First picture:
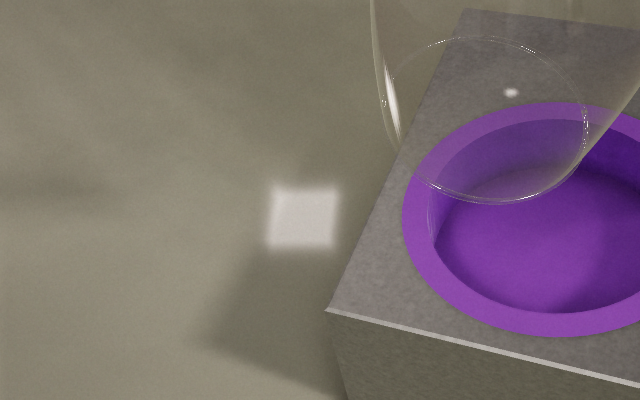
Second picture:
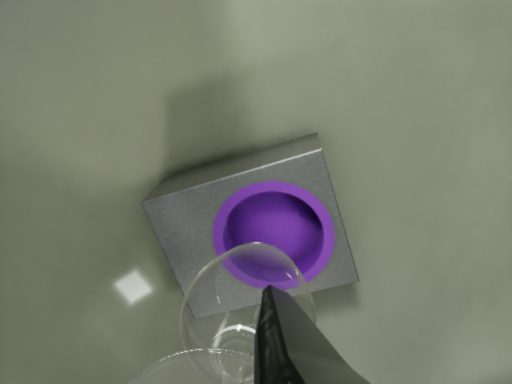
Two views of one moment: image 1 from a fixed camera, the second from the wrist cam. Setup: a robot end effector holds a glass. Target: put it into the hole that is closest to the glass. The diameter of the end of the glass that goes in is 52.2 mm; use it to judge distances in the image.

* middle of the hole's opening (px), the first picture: [552, 208]
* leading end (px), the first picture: [484, 117]
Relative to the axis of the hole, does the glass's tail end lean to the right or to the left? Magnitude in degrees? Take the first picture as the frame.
12° right
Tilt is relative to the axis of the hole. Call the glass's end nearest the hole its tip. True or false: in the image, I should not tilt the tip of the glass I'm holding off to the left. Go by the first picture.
True
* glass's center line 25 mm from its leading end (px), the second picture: [252, 301]
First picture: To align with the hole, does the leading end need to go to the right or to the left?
right
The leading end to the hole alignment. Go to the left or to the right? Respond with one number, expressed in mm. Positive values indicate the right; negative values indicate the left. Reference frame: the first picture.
+14.5
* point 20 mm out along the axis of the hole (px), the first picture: [553, 146]
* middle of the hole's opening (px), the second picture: [272, 238]
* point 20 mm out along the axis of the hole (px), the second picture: [271, 257]
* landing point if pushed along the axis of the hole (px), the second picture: [258, 274]
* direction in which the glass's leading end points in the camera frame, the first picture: [-0.03, 0.53, 0.85]
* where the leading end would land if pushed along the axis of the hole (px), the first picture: [485, 145]
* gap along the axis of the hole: 9.4 mm
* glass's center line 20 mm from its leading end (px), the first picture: [499, 60]
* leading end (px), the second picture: [256, 284]
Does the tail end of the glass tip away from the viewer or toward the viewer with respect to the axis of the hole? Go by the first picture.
toward
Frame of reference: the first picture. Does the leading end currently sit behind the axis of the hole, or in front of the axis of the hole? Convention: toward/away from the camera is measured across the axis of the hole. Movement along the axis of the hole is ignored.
behind
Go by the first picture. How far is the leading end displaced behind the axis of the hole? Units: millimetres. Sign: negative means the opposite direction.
+19.8
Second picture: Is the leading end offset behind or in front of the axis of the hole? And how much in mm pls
23.8 mm behind
